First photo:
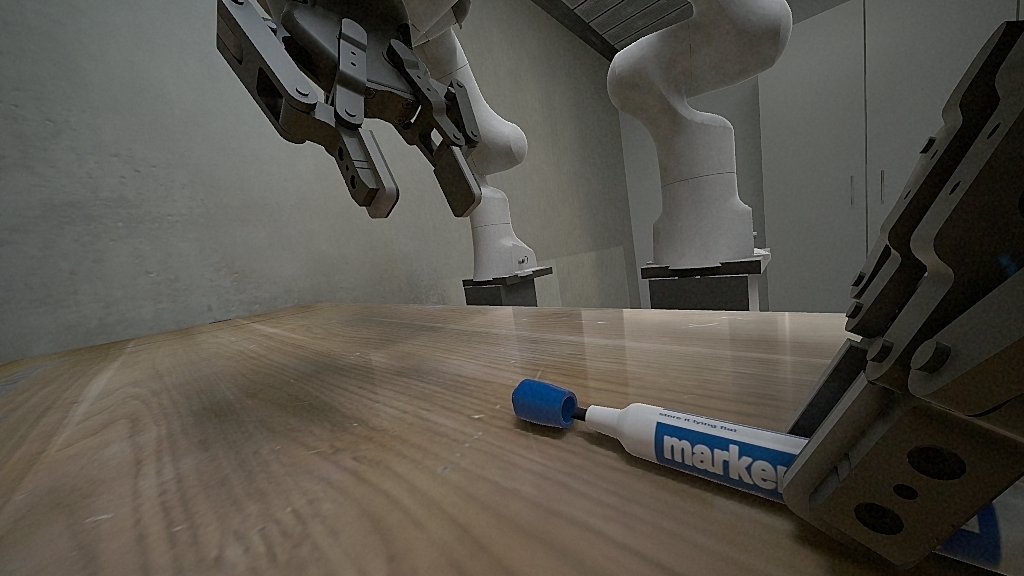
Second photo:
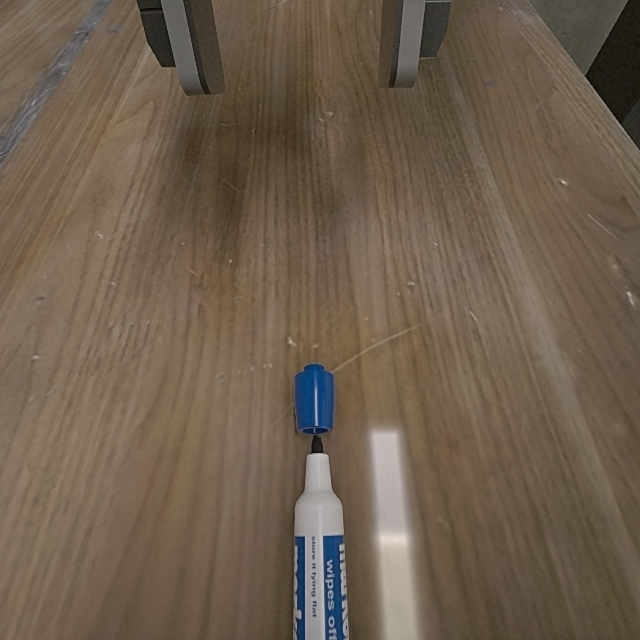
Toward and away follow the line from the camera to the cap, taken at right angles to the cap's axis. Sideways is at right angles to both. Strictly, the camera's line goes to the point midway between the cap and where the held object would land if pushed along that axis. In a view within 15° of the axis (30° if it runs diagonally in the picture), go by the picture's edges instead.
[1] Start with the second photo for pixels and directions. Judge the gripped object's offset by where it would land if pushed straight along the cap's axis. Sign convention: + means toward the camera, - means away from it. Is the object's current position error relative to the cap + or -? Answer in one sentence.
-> The error is -.
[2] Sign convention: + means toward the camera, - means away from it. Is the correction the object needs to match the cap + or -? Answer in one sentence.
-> The correction is +.
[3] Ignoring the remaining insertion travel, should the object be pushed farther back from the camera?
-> No.
